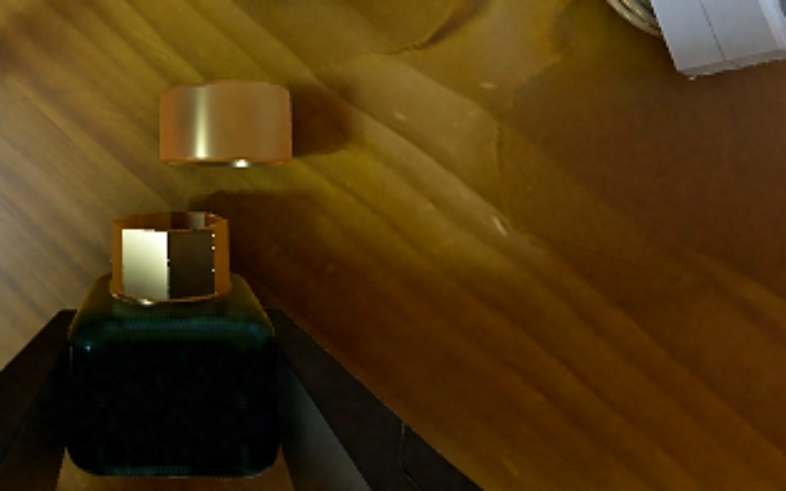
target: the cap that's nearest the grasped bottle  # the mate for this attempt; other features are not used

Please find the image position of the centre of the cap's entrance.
(224, 163)
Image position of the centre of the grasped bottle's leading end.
(169, 218)
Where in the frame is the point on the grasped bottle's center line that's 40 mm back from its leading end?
(171, 409)
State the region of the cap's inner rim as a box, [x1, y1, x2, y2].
[166, 160, 283, 166]
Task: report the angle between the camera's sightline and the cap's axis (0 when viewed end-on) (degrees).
87°
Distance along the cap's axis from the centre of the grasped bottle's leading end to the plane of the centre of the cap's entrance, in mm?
12.4 mm
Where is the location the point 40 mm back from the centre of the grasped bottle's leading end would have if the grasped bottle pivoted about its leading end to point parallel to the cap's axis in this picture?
(167, 416)
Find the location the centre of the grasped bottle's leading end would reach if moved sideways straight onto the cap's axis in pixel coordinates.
(224, 217)
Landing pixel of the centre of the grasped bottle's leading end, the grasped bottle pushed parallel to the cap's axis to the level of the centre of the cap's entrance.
(169, 162)
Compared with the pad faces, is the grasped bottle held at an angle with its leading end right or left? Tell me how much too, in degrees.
right, 1°
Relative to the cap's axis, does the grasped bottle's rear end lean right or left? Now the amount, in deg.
right, 1°
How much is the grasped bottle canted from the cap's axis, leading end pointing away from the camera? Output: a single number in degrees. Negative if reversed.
-4
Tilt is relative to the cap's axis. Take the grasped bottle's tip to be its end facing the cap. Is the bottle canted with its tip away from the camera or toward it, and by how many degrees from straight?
Tip toward the camera, 4°
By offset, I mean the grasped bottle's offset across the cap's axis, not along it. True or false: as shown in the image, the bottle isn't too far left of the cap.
False
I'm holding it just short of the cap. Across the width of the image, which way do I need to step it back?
To the right.
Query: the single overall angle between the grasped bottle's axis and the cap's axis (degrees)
4°
